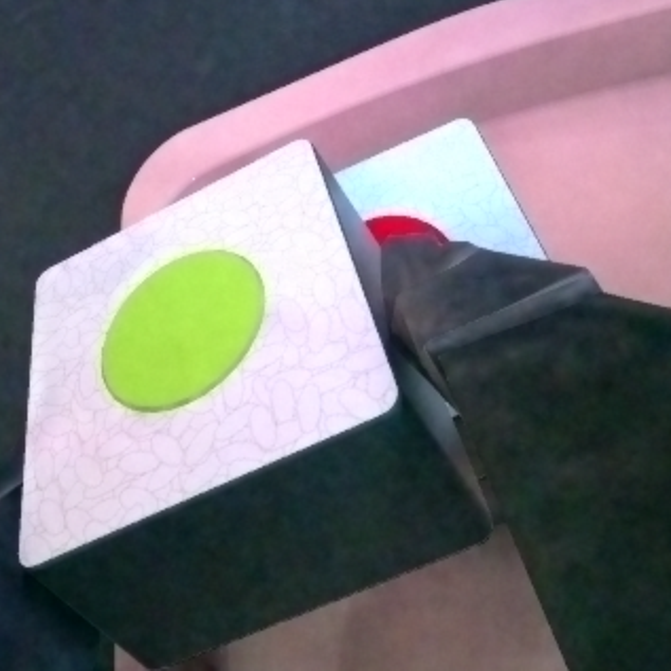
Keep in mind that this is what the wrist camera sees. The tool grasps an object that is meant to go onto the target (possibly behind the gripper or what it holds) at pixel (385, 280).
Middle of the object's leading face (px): (279, 441)
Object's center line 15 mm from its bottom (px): (211, 361)
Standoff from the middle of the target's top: 9 mm
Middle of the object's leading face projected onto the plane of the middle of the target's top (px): (310, 467)
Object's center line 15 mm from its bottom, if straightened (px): (222, 392)
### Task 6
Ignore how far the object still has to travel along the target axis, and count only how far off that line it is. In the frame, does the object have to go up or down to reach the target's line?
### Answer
It has to go up in the frame.
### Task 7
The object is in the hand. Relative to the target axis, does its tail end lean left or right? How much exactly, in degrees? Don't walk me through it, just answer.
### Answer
5° left
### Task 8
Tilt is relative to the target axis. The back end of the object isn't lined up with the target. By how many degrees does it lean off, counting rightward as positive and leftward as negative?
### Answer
-5°
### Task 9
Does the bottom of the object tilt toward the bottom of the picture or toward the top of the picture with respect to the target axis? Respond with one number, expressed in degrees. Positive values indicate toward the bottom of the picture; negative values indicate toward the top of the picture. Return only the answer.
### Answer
14
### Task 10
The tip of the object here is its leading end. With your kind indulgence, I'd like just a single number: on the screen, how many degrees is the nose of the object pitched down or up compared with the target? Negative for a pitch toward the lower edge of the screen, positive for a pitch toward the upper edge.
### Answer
-14°
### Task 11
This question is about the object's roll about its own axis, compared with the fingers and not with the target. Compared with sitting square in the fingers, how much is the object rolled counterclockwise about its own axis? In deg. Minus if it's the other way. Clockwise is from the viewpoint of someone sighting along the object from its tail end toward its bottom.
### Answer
1
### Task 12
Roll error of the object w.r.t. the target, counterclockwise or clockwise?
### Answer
Counterclockwise
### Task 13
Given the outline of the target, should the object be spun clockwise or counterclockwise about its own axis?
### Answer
Clockwise
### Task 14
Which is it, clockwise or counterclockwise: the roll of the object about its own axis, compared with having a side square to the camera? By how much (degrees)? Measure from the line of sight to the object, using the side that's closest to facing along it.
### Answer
24° clockwise
